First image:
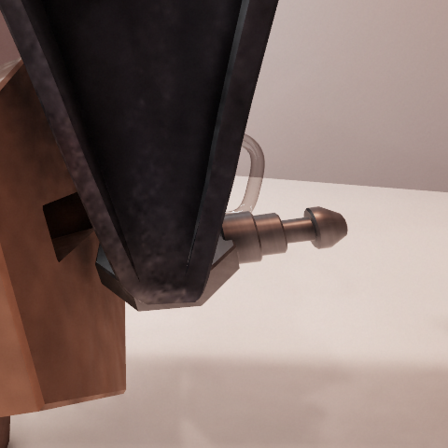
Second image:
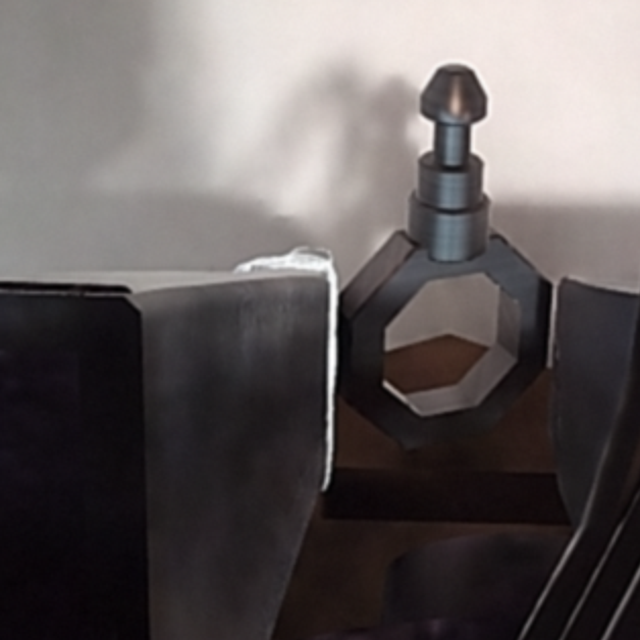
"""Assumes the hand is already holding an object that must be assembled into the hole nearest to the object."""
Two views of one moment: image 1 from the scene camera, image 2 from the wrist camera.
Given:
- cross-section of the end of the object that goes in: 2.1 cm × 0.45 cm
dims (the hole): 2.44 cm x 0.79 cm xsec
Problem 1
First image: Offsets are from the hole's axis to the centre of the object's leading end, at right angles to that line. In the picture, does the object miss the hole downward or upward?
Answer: It misses downward in the picture.

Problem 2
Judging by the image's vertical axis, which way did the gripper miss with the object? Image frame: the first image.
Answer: Down

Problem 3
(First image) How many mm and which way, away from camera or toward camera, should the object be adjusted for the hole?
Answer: 2.4 mm toward the camera.

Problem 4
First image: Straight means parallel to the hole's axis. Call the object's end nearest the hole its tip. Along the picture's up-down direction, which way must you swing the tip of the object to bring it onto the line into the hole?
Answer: Downward
